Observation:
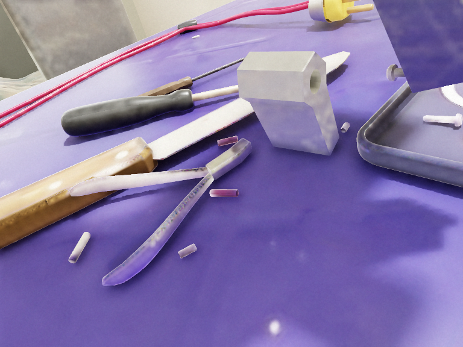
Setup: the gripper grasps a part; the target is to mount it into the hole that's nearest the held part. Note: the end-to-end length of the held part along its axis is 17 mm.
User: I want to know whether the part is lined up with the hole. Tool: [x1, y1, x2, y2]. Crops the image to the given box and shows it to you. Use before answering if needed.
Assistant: [240, 0, 430, 190]
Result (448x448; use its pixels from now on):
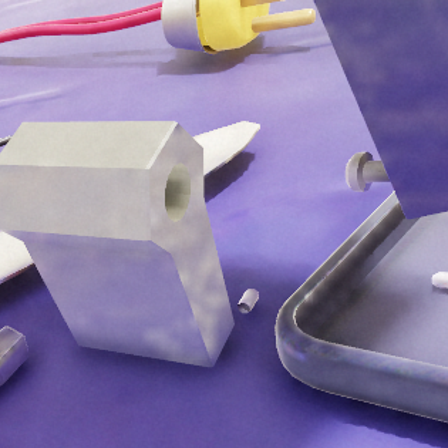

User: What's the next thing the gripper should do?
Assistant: Swing the part's tail end 3 degrees down in the image and 9 degrees away from the camera, pivoting on its leading end. Shift the part 3.7 mm down in the image and 6.7 mm away from the camera. Then slide it straight in.

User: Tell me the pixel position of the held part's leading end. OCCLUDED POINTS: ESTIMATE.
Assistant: [351, 172]

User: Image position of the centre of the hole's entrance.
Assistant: [178, 192]

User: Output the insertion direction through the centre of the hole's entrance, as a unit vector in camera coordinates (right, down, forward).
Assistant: [-0.79, -0.18, 0.59]

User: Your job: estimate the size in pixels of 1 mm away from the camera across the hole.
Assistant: 2.8

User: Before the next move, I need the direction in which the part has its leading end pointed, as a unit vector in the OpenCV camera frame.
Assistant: [-0.68, -0.16, 0.72]

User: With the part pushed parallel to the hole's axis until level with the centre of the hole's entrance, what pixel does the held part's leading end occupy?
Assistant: [160, 167]

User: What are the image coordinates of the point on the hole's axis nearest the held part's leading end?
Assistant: [362, 200]
